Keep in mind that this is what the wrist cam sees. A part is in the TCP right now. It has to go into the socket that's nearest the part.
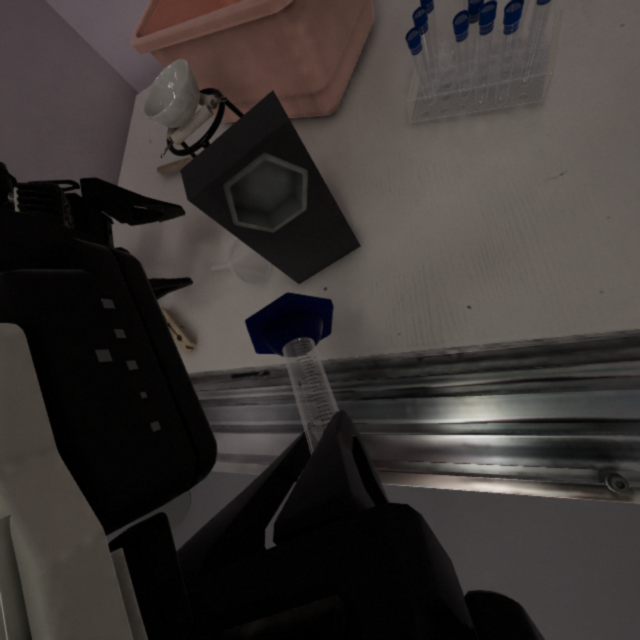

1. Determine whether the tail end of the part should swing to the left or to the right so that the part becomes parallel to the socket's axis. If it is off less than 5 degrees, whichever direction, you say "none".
none
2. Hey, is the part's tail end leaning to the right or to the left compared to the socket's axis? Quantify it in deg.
left, 1 degree
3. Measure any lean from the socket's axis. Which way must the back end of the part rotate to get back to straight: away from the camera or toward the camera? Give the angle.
Away from the camera, 11°
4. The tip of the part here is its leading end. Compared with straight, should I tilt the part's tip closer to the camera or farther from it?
Closer to the camera.
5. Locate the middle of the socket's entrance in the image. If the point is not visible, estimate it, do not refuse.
(269, 198)
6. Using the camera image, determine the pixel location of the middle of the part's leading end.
(291, 324)
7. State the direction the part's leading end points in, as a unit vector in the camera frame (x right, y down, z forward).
[-0.31, -0.77, 0.56]
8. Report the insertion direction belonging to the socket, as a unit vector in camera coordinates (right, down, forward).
[-0.36, -0.85, 0.39]
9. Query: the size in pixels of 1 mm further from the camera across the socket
1.1
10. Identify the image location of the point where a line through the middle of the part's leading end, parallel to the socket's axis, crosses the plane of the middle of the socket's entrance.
(247, 205)
